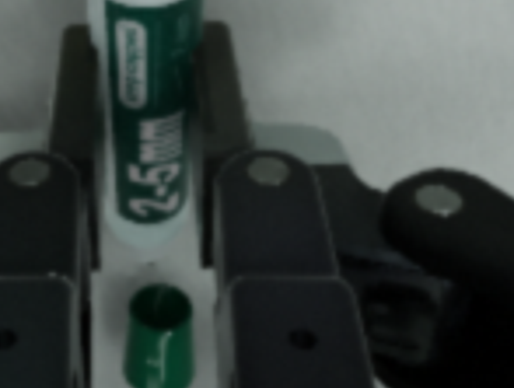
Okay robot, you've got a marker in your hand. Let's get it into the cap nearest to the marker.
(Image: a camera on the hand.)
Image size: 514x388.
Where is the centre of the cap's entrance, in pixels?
(160, 307)
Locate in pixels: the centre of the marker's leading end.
(150, 257)
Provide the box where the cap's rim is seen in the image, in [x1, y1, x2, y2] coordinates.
[132, 286, 188, 329]
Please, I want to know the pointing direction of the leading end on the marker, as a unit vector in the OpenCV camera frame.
[0.06, 0.59, 0.81]
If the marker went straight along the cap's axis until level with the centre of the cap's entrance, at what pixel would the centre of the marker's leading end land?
(149, 307)
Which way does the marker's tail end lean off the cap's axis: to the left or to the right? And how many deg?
0 degrees
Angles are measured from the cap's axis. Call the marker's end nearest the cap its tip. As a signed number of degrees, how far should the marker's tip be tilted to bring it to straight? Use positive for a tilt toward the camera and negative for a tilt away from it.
+18°
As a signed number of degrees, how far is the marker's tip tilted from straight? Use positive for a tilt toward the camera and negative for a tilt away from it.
-18°
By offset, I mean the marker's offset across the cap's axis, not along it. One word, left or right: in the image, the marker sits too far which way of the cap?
left
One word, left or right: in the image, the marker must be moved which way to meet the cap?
right
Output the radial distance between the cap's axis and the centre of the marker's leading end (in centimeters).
0.27 cm
